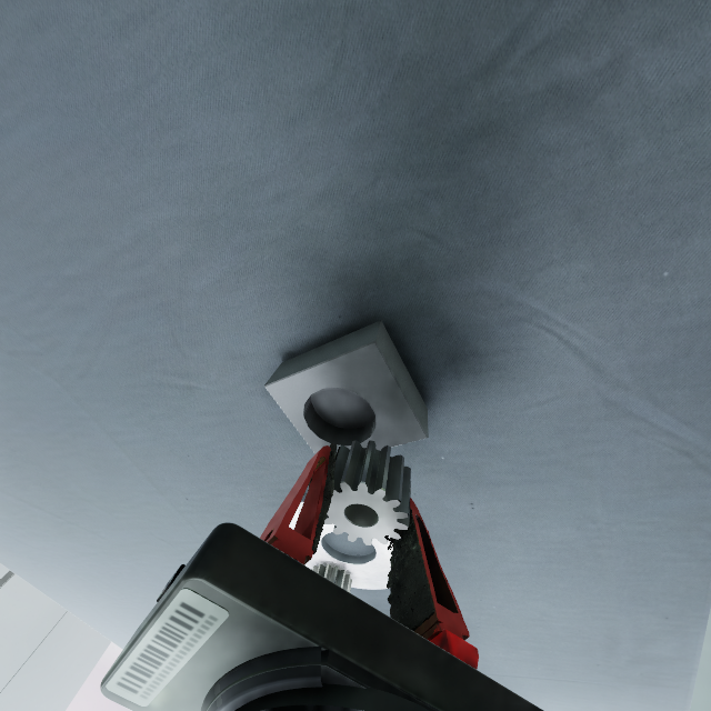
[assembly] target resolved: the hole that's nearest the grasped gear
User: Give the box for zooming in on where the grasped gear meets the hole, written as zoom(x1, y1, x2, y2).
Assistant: zoom(240, 290, 510, 560)
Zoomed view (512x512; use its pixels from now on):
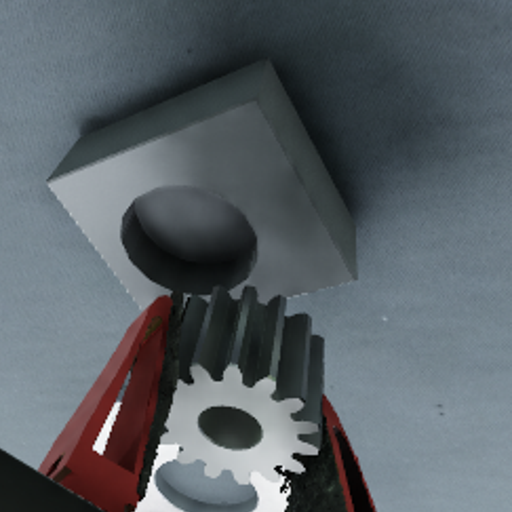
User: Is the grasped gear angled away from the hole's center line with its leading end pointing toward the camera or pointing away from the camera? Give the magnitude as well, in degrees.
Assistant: Away, 1°
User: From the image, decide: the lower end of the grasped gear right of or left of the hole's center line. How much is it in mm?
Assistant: Right, 23.3 mm
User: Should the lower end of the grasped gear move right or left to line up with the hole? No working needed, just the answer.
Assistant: Left
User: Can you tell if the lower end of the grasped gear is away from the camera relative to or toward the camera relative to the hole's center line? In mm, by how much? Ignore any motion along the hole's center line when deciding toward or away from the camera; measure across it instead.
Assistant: Away, 4.2 mm
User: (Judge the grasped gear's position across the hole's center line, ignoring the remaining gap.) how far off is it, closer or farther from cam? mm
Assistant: farther, 4.2 mm
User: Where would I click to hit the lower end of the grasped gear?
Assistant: (246, 343)
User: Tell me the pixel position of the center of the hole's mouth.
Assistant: (188, 243)
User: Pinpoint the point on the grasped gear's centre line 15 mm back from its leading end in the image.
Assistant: (237, 390)
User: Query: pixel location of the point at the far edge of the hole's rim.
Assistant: (177, 292)
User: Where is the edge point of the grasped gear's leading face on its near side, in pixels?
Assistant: (263, 287)
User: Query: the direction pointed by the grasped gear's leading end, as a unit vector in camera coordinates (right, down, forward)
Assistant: [0.19, -0.46, 0.87]
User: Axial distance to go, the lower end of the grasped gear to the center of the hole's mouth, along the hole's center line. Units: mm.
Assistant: 27.4 mm
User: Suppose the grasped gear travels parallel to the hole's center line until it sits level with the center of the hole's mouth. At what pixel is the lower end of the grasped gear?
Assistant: (258, 272)
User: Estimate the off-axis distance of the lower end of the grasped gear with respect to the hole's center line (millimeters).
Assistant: 23.7 mm
